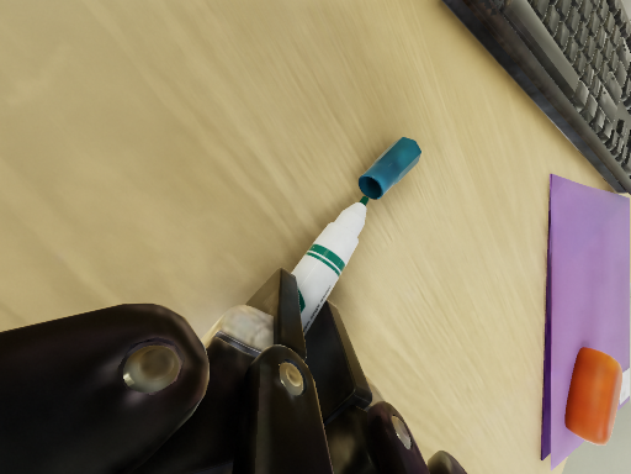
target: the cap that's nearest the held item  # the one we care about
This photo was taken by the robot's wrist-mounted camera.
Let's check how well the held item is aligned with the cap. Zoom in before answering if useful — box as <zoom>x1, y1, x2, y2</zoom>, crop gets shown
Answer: <zoom>290, 140, 420, 270</zoom>
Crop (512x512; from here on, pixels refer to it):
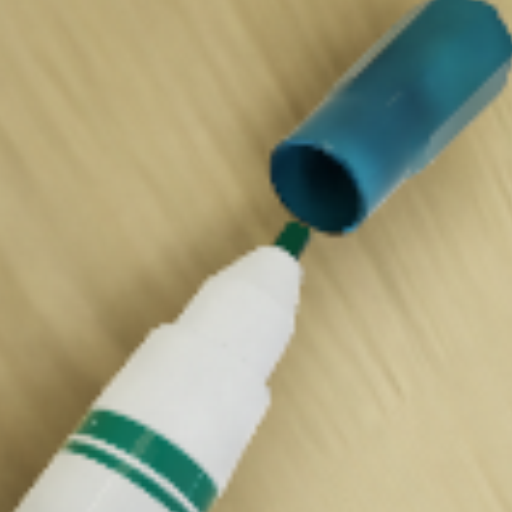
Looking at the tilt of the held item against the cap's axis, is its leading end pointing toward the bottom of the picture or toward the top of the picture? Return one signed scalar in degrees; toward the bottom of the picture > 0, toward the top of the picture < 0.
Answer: -10
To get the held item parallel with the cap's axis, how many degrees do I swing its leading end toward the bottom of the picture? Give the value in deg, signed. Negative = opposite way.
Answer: +10
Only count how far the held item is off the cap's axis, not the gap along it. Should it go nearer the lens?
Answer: Yes
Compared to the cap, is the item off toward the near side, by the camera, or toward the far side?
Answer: Toward the far side, 2 mm.
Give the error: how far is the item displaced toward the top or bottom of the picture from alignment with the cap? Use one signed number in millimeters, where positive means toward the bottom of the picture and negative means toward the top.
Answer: +2 mm
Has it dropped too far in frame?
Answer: Yes
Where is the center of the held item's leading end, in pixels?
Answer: [304, 225]
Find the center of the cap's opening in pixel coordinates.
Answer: [314, 189]
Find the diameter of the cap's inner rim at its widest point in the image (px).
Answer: 103
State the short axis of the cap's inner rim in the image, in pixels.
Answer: 68
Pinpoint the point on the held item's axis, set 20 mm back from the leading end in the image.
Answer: [226, 344]
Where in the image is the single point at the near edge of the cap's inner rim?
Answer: [340, 163]
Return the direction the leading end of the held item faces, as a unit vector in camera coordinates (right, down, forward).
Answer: [0.55, -0.77, 0.33]
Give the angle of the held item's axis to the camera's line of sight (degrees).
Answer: 53
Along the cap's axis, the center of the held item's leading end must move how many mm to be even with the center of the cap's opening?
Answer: 4 mm
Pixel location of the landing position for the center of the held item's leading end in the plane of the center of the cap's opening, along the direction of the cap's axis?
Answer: [321, 208]
